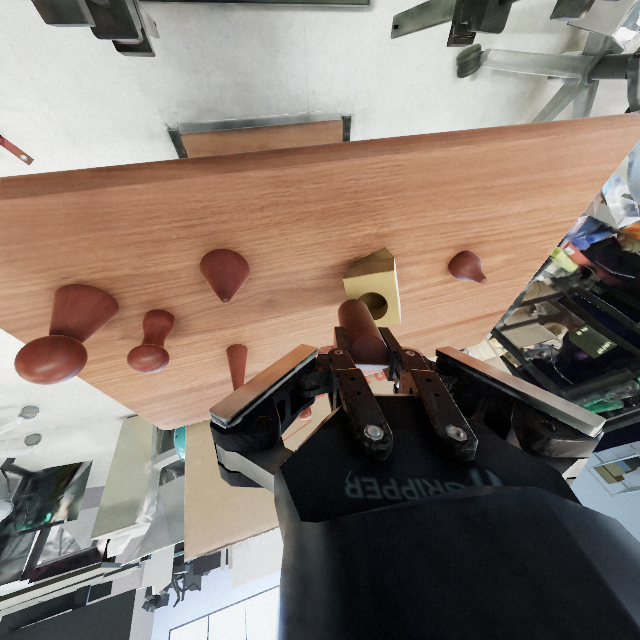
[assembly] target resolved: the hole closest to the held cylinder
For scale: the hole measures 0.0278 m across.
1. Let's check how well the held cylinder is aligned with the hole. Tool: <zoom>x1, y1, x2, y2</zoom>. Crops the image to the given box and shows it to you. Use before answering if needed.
<zoom>270, 260, 430, 420</zoom>
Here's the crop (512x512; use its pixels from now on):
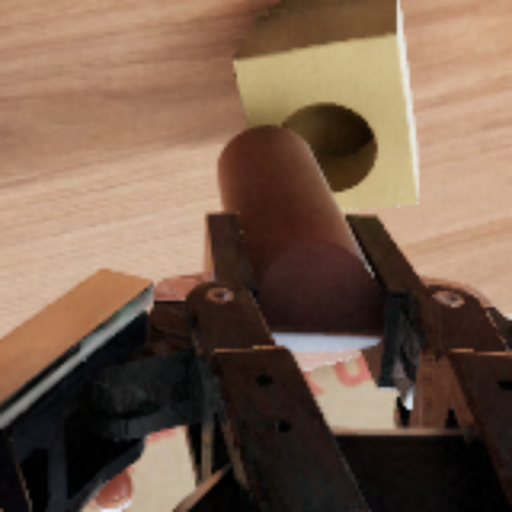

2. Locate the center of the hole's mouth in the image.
[324, 149]

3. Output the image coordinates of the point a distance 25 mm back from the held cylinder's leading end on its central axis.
[278, 211]

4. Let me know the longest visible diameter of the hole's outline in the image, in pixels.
103

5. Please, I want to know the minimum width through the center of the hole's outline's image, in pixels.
90

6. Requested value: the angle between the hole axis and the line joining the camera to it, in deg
26

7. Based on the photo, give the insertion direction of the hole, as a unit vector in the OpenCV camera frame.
[0.27, -0.48, 0.83]

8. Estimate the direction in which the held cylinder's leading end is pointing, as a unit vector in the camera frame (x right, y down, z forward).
[0.00, -0.43, 0.90]

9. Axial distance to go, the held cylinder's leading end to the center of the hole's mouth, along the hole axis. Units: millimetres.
7 mm

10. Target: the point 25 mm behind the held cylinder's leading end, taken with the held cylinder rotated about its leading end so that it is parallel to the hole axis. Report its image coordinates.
[249, 216]

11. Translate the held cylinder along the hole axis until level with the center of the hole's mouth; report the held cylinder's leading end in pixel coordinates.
[268, 159]

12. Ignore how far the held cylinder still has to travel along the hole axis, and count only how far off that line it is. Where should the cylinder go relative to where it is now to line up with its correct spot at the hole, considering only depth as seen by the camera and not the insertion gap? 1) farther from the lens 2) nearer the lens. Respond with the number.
2

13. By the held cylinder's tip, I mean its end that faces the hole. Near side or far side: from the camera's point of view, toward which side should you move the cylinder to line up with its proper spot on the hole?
Near side

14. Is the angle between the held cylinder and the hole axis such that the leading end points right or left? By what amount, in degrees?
15° left

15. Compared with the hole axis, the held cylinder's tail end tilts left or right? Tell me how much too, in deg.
15° right

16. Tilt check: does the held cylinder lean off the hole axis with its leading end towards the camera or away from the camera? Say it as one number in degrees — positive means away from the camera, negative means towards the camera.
7

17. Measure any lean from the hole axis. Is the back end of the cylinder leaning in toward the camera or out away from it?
toward
